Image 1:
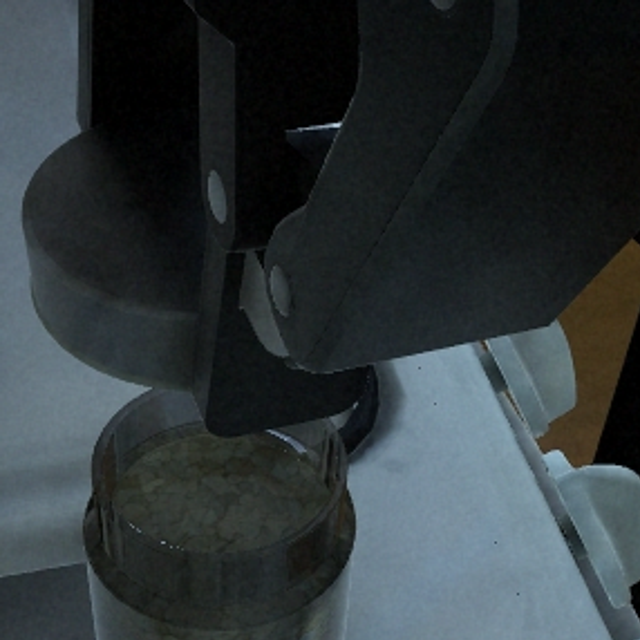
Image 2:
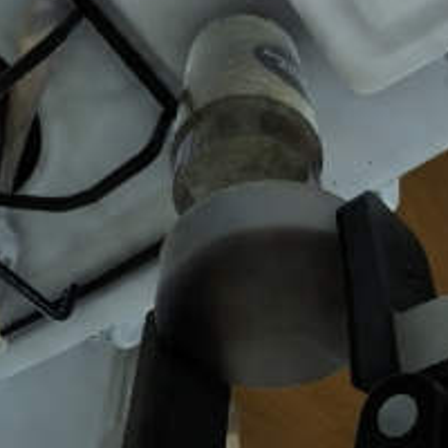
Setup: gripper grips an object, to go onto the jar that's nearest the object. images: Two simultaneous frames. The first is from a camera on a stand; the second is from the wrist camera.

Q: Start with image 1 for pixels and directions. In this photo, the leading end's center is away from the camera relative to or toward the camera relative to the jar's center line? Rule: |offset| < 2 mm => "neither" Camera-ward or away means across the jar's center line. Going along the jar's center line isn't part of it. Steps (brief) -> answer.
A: Image 1: leading end at [204, 278], jar at [222, 461]
Image 2: leading end at [270, 272], jar at [247, 195]
Let g be the gap along the axis, d the offset away from image 1's camera, and s the offset to the right in image 1
s ≈ -2.1 mm
In image 1 it looks 25.7 mm out along the axis: 0.66 g + 0.76 d + 0.01 s = 25.7
In image 2 it looks 15.9 mm out along the axis: 0.59 g - 0.31 d + 0.75 s = 15.9
Solving: g = 32.5 mm, d = 5.6 mm
=> away

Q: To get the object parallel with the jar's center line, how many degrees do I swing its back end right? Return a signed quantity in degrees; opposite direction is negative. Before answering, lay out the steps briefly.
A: Leading end at [204, 278]
10 mm back along its center line: [200, 222]
If it were straight, that would be at [203, 222]
The difference has a component of 3.1 px left
At about 7.69 px/mm, that's 3.1 / 7.69 = 0.4 mm
Its back end leans asin(0.4 / 10) = 2° that way, so its leading end points right
=> 2
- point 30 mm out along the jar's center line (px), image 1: [220, 320]
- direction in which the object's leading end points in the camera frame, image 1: [-0.14, 0.68, 0.72]
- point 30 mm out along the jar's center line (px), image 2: [249, 278]
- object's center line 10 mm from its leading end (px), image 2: [272, 307]
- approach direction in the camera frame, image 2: [-0.01, -0.56, 0.83]
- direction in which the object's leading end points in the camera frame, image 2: [-0.01, -0.53, 0.85]
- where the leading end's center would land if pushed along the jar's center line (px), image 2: [264, 182]
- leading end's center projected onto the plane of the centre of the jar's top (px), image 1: [207, 434]

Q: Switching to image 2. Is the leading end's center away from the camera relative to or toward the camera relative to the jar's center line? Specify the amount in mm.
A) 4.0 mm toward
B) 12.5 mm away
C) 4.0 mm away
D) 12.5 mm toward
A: A

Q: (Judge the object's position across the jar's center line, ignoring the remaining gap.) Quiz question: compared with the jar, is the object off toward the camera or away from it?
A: Toward it
